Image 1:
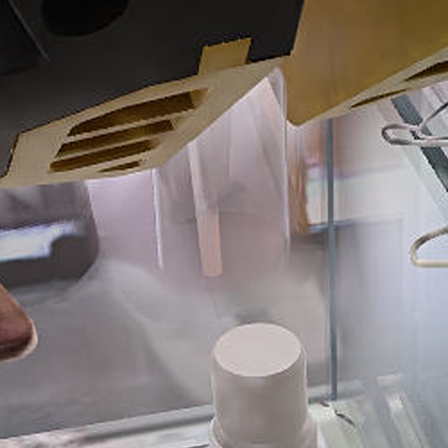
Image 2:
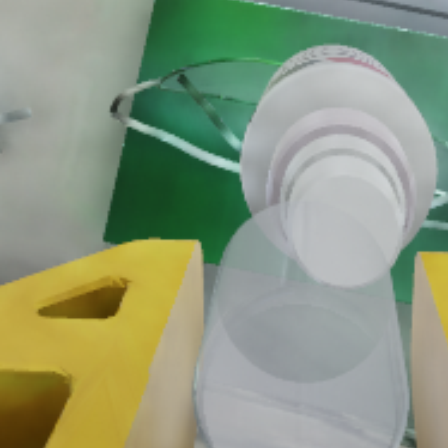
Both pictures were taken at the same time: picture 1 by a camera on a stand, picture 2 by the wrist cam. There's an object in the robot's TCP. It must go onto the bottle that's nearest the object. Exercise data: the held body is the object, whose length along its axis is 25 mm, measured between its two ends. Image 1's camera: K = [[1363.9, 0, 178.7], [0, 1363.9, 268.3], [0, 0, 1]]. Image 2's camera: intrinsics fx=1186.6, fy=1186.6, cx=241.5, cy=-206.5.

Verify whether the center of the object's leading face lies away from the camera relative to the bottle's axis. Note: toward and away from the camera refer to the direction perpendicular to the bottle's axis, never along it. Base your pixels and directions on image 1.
No

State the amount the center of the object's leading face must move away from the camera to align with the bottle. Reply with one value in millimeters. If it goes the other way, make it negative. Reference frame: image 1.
3.2

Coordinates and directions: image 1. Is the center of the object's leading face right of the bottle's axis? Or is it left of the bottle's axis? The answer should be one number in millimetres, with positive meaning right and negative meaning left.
-3.3

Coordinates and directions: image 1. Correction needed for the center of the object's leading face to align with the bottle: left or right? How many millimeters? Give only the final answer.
3.3 mm right

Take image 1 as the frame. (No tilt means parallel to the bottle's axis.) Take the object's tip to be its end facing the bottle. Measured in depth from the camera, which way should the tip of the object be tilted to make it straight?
Toward the camera

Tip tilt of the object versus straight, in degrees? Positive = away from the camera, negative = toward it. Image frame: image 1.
+3.6°

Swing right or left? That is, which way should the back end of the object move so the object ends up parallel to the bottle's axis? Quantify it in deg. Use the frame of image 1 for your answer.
1.3° left

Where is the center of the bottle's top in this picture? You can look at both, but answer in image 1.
(257, 349)

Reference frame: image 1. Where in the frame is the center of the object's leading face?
(223, 250)

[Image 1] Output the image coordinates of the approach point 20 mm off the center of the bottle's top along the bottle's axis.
(248, 222)

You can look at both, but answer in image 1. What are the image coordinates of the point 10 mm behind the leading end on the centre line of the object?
(220, 183)

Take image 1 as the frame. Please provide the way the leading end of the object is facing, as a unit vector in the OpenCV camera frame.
[0.06, 0.79, 0.61]

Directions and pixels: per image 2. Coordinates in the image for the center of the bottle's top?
(345, 230)

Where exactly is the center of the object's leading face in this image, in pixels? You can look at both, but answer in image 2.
(303, 290)

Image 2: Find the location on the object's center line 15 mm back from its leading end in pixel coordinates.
(301, 351)

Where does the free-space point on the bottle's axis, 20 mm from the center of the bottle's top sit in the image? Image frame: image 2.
(349, 275)

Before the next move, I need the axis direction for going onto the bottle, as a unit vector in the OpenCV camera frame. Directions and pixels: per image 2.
[0.06, 0.16, 0.99]

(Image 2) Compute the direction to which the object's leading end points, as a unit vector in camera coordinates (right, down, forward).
[0.06, 0.09, 0.99]

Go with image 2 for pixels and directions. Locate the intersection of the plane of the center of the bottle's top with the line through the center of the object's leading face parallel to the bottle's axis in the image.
(305, 248)

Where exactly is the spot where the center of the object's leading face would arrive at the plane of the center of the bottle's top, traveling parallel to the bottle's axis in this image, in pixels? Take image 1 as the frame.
(233, 366)

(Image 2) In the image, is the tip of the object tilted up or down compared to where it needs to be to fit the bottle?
up

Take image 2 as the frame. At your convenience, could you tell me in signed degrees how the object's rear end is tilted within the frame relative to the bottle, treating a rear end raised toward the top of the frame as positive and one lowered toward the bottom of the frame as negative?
-3.8°
